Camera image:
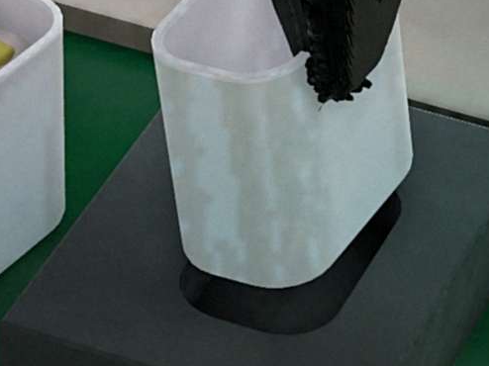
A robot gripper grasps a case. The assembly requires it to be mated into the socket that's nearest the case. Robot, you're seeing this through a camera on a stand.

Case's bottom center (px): (299, 204)
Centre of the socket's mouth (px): (291, 243)
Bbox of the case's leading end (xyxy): [184, 124, 411, 290]
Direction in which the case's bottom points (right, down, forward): [0.13, 0.80, 0.59]
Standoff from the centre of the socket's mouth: 4 mm
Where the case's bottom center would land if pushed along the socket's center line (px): (298, 221)
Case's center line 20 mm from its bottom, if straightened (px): (303, 109)
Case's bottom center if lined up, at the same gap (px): (292, 226)
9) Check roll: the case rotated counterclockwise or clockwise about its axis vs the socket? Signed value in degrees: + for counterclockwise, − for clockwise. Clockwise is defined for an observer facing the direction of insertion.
-7
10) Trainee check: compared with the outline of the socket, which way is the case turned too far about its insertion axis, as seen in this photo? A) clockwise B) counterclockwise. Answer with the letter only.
A
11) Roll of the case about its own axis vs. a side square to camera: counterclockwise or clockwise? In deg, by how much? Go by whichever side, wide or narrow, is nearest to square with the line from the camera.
34° clockwise
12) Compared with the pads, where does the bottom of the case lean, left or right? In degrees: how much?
0°
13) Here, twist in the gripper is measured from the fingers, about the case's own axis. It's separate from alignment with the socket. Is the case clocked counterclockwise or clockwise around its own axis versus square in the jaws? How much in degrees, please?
7° clockwise
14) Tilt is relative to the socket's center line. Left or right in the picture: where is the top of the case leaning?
Left
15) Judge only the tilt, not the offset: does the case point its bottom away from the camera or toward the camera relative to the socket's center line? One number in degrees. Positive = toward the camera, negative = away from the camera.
2
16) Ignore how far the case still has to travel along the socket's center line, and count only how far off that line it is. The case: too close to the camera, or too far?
Too far
